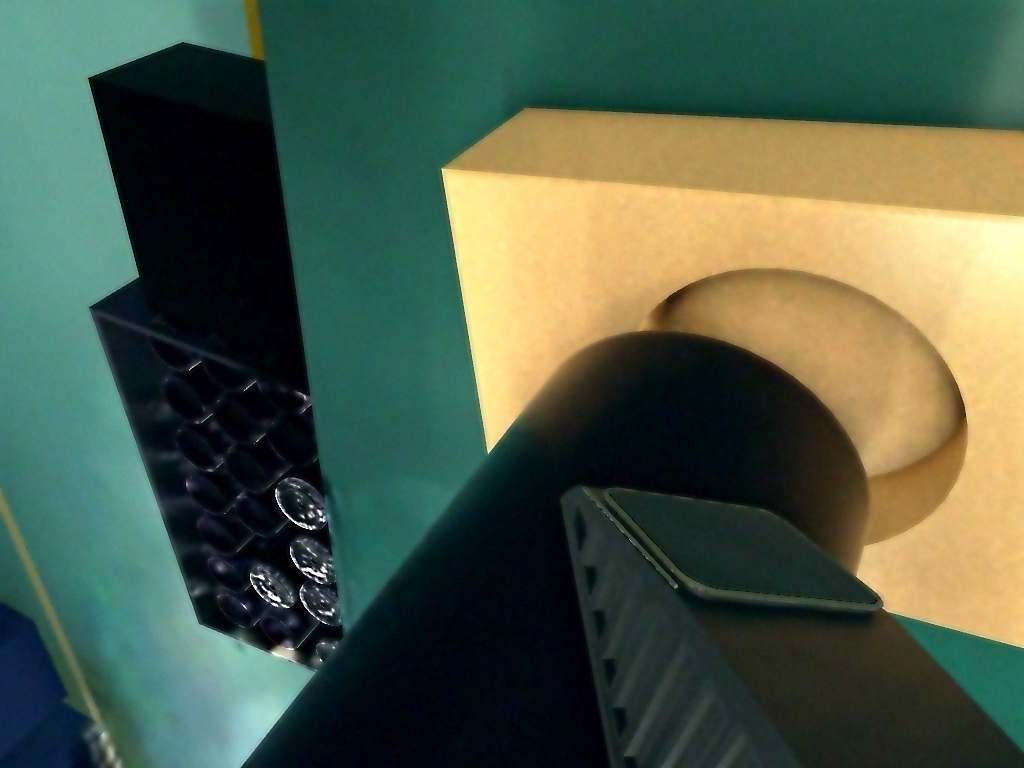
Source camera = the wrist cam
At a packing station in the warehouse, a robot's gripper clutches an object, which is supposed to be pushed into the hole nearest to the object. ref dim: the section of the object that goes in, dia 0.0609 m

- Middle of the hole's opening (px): (780, 420)
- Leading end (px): (689, 476)
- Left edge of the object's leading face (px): (537, 403)
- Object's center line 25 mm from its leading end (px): (639, 574)
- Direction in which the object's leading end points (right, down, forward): [0.45, -0.54, 0.71]
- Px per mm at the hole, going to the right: 5.6
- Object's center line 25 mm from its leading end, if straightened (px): (638, 573)
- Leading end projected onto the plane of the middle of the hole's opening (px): (722, 415)
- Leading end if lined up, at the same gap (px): (751, 484)

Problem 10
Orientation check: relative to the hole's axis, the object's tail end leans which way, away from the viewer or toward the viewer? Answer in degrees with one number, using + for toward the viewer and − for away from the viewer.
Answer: 0

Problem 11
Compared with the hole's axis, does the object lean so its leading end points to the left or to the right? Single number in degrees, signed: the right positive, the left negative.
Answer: 0

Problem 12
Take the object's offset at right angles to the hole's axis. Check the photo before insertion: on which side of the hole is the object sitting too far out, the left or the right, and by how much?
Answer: The left, 9.9 mm

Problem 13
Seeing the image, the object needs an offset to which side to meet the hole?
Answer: The right

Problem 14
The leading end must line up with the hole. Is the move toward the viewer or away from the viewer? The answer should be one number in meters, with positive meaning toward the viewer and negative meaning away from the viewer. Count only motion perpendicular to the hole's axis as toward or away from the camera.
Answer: 0.0049

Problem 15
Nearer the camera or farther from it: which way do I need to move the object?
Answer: Nearer the camera.
